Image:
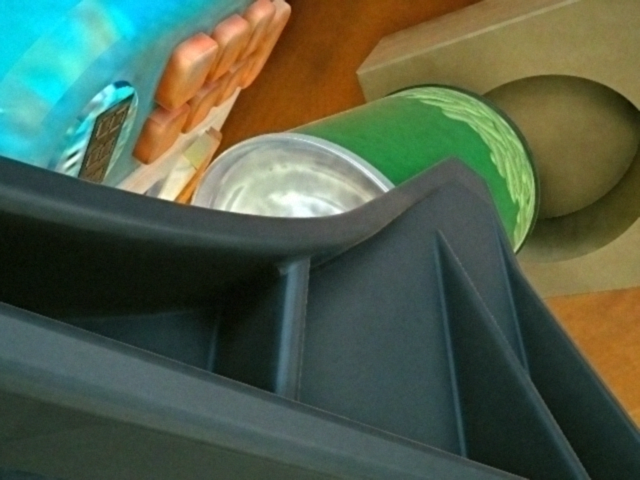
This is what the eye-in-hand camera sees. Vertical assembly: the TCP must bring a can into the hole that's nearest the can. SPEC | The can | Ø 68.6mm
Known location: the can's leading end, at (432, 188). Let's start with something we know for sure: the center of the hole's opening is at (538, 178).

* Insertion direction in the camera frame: [0.28, -0.54, 0.79]
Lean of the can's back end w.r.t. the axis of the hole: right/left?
Left
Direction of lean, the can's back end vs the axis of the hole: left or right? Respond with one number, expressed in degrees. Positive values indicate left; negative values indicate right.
15
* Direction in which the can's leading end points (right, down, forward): [0.54, -0.35, 0.77]
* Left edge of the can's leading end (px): (343, 174)
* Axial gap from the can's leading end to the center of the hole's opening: 14.1 mm
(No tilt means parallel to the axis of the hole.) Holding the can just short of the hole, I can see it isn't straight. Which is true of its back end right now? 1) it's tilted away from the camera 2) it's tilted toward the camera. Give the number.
2
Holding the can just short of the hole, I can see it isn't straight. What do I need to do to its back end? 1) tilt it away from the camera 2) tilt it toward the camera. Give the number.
1
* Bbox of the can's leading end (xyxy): [343, 82, 540, 282]
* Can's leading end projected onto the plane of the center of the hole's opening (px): (437, 170)
